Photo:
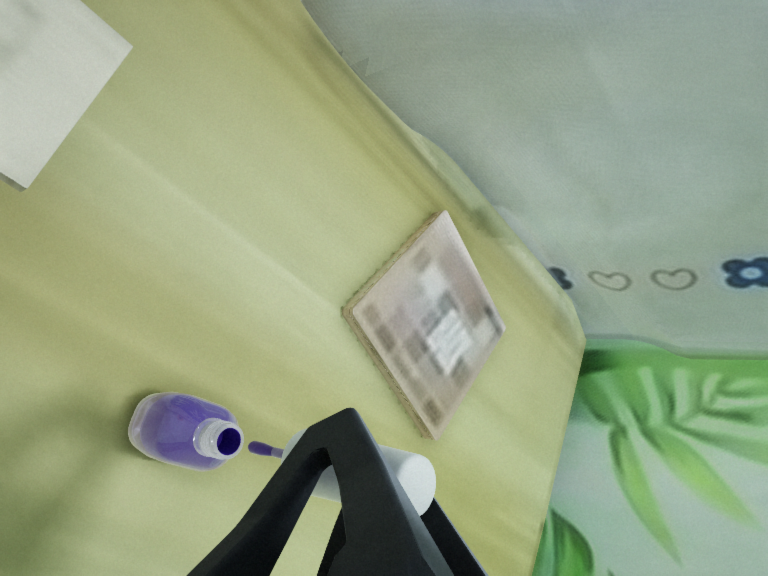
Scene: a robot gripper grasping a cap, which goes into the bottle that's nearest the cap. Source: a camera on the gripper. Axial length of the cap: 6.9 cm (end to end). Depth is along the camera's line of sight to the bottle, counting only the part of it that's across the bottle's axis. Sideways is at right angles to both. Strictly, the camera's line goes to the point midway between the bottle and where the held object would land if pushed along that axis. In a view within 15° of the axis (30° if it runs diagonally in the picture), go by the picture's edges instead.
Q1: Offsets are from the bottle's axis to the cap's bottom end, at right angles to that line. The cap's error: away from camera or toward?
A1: Toward the camera.
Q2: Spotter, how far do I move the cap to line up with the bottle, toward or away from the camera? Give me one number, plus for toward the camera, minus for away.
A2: -6.4 mm
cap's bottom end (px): (251, 446)
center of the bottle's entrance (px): (229, 441)
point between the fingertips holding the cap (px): (357, 441)
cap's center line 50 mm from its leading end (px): (361, 473)
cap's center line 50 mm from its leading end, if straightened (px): (361, 473)
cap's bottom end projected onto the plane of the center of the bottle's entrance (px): (213, 437)
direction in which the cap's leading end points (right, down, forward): [-0.70, 0.06, 0.71]
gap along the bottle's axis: 2.39 cm
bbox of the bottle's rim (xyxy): [217, 428, 240, 455]
